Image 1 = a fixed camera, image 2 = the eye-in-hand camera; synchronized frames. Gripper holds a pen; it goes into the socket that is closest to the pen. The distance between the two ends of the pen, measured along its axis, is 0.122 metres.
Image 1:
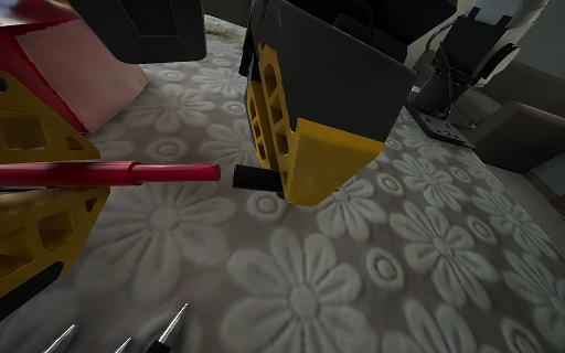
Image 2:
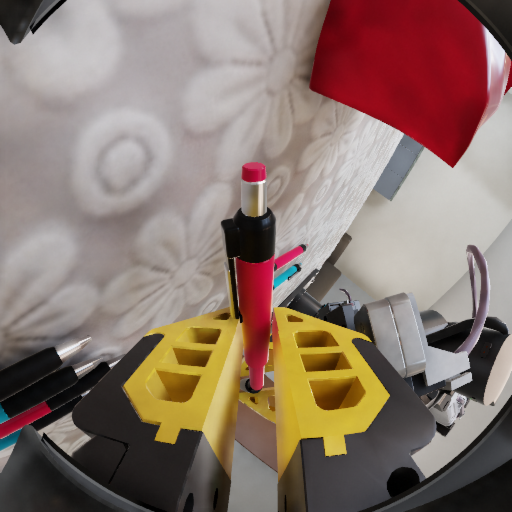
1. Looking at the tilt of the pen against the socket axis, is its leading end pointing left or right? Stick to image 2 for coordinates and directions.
Right

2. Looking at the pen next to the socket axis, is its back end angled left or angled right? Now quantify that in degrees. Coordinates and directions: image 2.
Left, 10.8°

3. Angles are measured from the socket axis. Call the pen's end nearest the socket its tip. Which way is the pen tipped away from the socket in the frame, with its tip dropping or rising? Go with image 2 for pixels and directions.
dropping

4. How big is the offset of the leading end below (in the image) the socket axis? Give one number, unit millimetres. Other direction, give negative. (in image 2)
-0.7
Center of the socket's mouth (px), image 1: (233, 175)
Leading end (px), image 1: (217, 172)
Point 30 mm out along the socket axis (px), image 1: (152, 165)
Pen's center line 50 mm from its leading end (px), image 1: (105, 174)
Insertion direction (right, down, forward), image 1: [0.93, 0.13, 0.33]
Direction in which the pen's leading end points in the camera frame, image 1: [1.00, -0.01, -0.04]
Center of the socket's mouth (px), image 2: (254, 385)
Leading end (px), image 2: (256, 384)
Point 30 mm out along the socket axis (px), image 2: (265, 385)
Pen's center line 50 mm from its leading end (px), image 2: (256, 342)
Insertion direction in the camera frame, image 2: [-0.19, 0.47, 0.86]
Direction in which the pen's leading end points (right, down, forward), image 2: [0.01, 0.75, 0.66]
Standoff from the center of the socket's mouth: 6.7 mm
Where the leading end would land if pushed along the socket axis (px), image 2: (254, 384)
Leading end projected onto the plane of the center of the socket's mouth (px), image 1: (233, 174)
